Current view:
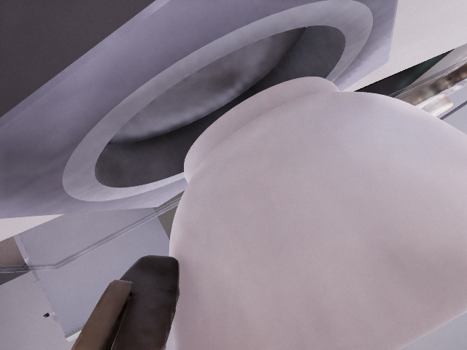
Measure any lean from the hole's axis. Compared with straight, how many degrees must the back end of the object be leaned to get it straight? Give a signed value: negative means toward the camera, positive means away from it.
+8°
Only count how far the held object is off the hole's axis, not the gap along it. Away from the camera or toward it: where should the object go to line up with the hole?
Toward it
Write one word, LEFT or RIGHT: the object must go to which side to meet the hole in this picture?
LEFT
